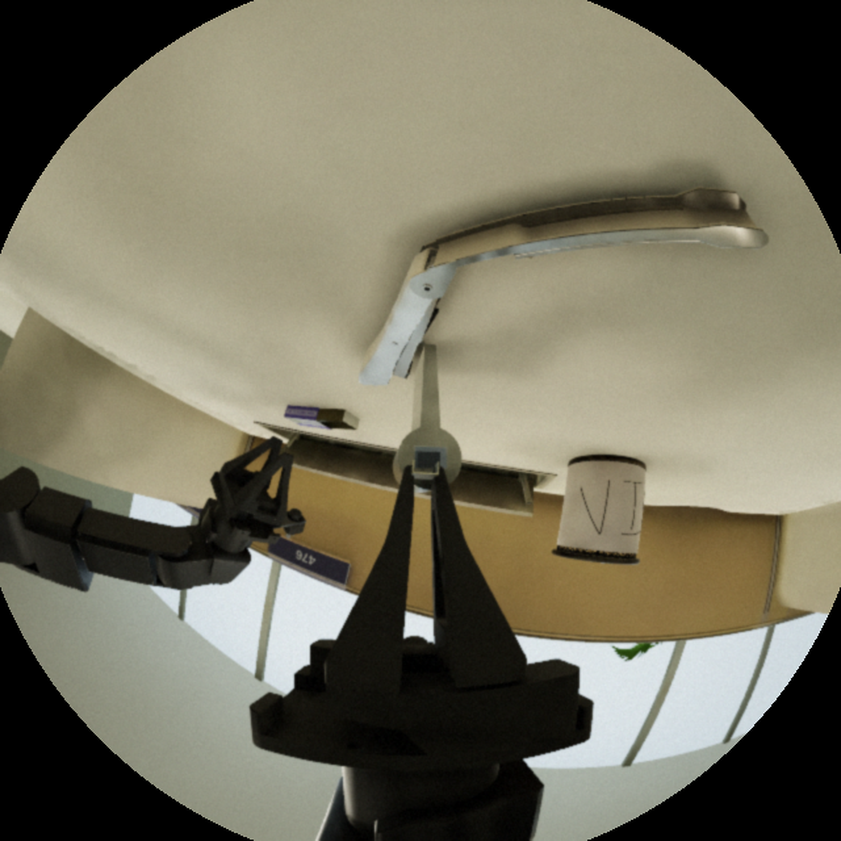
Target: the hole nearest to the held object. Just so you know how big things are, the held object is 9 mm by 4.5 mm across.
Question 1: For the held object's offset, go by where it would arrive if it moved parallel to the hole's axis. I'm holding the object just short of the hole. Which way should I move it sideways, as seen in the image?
Right.
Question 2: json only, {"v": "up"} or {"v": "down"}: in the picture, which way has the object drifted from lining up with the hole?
{"v": "down"}
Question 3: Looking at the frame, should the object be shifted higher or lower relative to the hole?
Higher
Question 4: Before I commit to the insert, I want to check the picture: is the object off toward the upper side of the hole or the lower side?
It's off toward the lower side in the picture.
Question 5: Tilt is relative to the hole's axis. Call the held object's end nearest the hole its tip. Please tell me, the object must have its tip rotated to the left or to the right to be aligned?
To the left.
